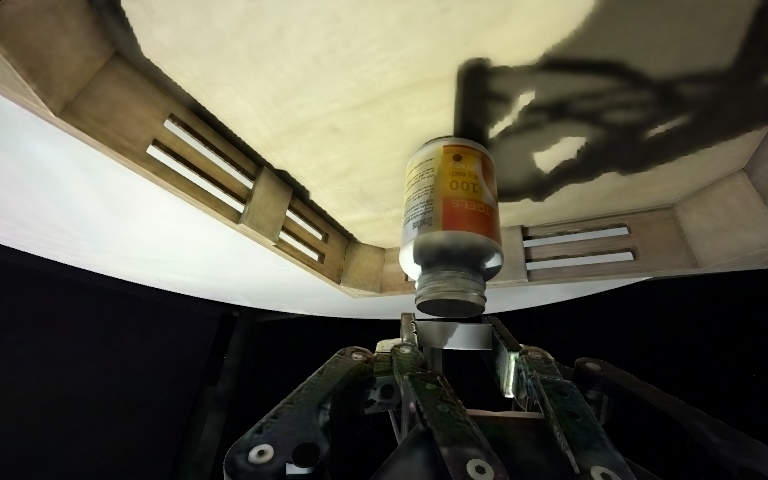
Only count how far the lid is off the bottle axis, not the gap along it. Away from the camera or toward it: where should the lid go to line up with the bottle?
Toward it

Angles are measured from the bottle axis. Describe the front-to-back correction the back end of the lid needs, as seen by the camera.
Leaning toward the camera

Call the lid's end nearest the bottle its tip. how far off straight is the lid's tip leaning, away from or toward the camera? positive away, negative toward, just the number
-13°
